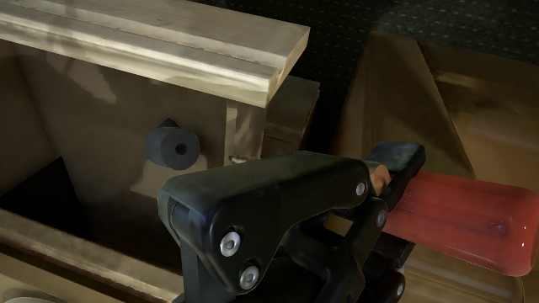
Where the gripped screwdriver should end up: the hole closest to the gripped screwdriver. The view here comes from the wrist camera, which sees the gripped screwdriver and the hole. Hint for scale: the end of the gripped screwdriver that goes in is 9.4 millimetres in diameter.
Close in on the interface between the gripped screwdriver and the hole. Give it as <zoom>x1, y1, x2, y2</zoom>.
<zoom>140, 70, 270, 200</zoom>
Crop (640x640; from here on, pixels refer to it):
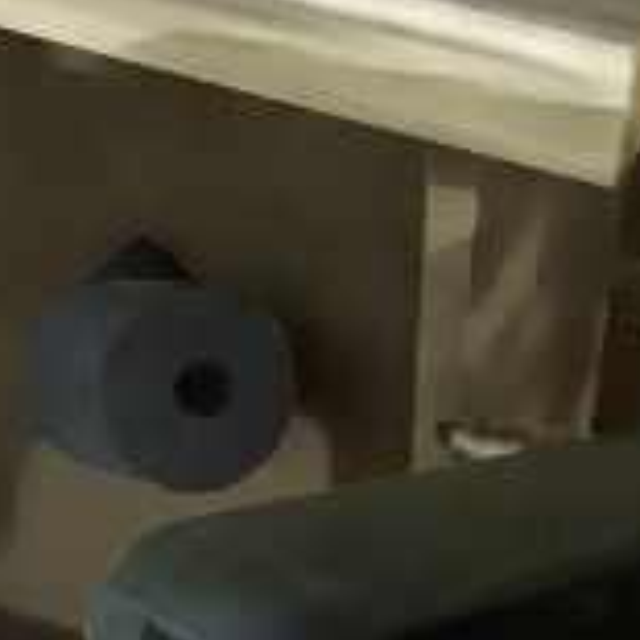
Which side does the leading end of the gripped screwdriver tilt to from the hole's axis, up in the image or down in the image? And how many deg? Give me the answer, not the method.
Up, 3°
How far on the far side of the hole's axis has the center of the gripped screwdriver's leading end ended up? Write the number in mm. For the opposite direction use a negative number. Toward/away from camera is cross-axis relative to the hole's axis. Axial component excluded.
-6
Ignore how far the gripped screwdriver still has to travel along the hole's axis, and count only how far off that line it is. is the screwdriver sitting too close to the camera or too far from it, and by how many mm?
too close to the camera, 6 mm
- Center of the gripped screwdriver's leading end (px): [436, 428]
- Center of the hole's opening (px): [202, 389]
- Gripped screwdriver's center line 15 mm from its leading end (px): [490, 442]
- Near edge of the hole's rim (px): [174, 384]
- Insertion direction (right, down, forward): [-0.67, -0.08, 0.74]
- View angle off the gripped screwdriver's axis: 35°
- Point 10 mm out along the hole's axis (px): [224, 393]
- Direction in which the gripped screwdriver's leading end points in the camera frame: [-0.66, -0.13, 0.74]
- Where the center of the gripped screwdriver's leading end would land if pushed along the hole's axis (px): [177, 384]
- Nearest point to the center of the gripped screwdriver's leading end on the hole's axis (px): [465, 433]
